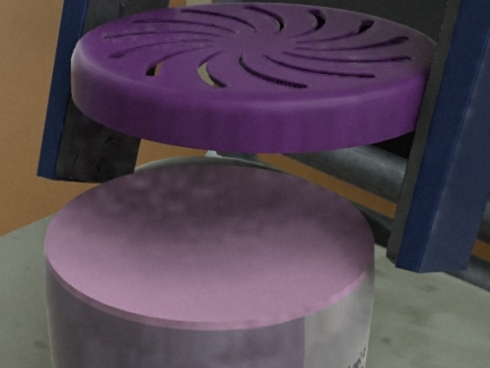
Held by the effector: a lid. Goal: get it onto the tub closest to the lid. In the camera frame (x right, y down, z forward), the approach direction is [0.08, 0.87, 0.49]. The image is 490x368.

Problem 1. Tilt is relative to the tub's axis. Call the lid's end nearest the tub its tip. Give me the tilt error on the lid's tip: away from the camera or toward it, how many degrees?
Toward the camera, 4°
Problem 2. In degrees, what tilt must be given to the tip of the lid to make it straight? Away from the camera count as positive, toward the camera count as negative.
+4°
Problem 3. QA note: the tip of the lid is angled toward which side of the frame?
Left
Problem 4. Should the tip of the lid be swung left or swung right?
It should be swung right.
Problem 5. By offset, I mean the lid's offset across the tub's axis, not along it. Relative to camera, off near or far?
Far
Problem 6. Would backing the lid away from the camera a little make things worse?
Yes
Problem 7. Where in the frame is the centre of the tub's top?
[205, 234]
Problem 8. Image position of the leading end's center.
[251, 90]
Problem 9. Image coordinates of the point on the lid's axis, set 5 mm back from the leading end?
[253, 61]
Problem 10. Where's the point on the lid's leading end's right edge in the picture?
[439, 93]
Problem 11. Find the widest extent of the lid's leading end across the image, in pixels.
370
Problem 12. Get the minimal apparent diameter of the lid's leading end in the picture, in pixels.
111
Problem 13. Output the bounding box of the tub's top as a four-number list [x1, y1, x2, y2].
[44, 165, 374, 321]
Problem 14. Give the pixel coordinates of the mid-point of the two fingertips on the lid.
[241, 215]
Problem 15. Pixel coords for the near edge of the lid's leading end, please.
[254, 153]
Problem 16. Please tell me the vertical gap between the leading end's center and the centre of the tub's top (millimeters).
22.0
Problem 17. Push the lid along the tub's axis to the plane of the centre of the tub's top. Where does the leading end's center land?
[248, 203]
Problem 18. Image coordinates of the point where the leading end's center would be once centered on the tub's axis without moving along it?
[206, 117]
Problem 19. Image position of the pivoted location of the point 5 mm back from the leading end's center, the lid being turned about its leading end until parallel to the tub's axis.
[252, 62]
